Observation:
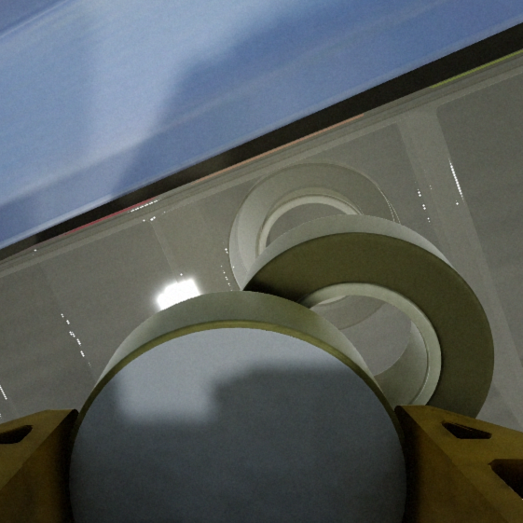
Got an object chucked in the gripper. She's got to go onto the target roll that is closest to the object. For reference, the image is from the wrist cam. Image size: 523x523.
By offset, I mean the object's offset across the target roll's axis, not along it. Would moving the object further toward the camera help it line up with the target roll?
Yes

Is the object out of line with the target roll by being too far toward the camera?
No

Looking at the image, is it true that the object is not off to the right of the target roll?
Yes

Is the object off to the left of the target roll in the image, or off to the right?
It's off to the left.

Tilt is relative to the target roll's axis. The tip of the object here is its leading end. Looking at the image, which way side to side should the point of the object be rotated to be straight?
Right

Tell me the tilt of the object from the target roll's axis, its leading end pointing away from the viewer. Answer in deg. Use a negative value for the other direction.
5

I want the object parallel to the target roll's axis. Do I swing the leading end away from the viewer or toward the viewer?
Toward

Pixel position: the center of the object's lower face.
(236, 428)

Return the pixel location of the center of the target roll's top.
(354, 361)

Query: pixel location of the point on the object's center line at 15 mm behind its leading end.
(236, 477)

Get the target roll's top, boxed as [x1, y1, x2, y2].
[223, 234, 495, 477]

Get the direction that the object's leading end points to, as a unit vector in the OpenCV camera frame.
[0.02, -0.14, 0.99]

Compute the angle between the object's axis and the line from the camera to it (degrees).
29 degrees

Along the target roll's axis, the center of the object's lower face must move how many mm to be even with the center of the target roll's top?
14.5 mm

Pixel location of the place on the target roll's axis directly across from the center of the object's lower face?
(360, 399)

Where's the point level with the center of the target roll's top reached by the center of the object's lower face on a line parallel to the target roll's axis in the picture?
(245, 389)
